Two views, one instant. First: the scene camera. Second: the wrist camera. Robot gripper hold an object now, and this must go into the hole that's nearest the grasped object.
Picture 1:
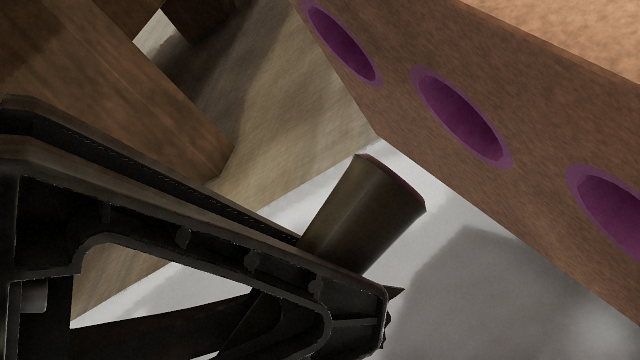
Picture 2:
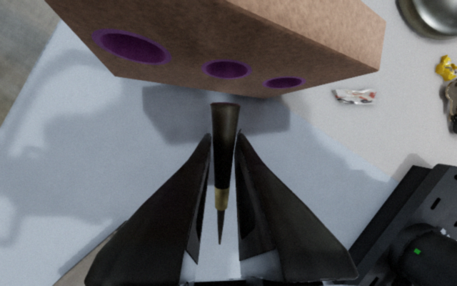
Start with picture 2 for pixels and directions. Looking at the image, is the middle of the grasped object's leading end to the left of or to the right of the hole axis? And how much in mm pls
0.1 mm right
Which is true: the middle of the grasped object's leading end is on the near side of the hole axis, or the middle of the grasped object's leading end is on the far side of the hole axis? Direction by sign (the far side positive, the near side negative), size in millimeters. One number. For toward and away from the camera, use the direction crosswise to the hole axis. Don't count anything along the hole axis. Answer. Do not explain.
-0.6
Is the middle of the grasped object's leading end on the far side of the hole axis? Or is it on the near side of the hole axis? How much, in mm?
0.6 mm to the near side
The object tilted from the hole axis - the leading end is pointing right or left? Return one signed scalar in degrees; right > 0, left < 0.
+1
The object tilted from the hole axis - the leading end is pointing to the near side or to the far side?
Near side
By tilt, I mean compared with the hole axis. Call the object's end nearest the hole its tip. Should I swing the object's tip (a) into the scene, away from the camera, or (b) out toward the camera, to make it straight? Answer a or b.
a
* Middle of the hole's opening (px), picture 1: (459, 118)
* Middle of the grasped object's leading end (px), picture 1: (396, 174)
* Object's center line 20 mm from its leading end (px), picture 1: (334, 251)
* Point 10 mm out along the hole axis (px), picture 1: (425, 151)
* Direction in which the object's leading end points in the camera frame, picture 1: [0.63, -0.77, 0.04]
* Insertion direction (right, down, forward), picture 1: [0.72, -0.68, 0.09]
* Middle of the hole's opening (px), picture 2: (226, 70)
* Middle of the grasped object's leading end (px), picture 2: (225, 102)
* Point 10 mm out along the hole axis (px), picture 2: (226, 88)
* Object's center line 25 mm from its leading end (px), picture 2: (223, 143)
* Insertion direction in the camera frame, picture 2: [0.04, -0.99, -0.11]
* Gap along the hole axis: 17.6 mm
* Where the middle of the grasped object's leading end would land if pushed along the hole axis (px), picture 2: (226, 70)
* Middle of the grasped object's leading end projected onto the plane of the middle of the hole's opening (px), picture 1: (458, 116)
